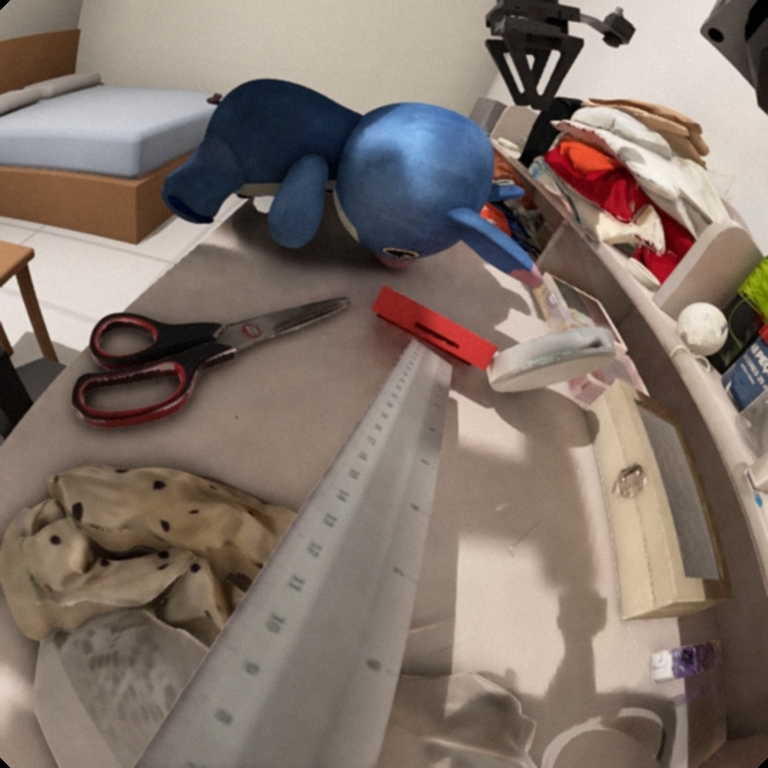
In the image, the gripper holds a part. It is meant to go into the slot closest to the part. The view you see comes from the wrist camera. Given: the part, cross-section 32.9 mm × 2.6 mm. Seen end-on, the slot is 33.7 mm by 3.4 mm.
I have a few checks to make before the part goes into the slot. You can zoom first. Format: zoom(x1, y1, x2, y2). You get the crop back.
zoom(370, 320, 490, 440)
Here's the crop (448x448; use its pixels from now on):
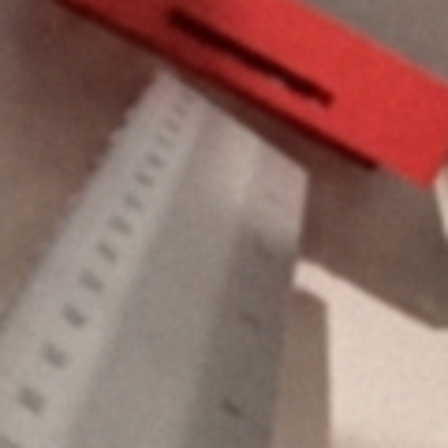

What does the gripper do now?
Swing the part's tail end 7 degrees to the right and 9 degrees toward the top of the picture, pivoting on its leading end. Turn it 7 degrees anticlockwise, as seen from its tail end. Move the part 3 mm to the right and 12 mm toward the top of the picture. Then push it straight in.
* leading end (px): (230, 124)
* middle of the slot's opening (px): (250, 58)
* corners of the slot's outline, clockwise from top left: (171, 5), (336, 95), (327, 111), (162, 22)
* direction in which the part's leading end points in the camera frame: [0.21, -0.33, 0.92]

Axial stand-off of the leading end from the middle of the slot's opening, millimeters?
Can't tell exactly from nearly end-on: roughly 0 to 14 mm. A look from the side would settle it.
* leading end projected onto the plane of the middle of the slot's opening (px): (230, 123)
